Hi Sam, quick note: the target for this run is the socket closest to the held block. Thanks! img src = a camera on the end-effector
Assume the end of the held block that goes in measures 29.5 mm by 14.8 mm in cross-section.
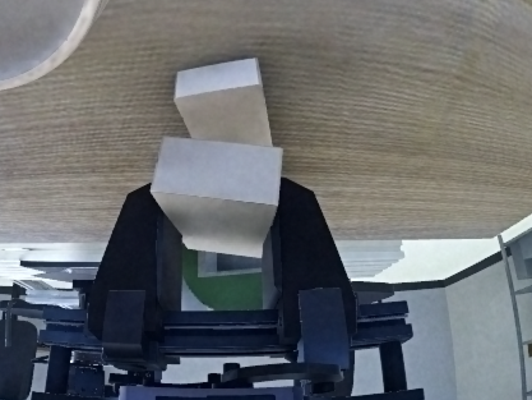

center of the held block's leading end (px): x=227, y=235
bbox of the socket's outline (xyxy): [205, 231, 275, 272]
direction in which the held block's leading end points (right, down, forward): [0.05, 0.25, 0.97]
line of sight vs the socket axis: 21.8°
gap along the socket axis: 21 mm
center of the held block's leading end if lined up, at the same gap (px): x=228, y=235

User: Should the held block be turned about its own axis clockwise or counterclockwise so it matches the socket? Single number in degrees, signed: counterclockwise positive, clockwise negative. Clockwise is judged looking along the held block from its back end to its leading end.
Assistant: +10.2

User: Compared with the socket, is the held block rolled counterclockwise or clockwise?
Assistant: clockwise

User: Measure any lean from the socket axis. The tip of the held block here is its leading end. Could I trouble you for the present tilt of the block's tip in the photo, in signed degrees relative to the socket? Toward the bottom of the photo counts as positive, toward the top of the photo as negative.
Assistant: -6.6°

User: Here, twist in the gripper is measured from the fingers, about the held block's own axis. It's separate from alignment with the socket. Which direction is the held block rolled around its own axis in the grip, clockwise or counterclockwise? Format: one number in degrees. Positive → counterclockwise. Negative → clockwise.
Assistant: -8.9

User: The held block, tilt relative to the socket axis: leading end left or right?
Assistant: left

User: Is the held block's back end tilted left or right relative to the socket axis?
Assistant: right
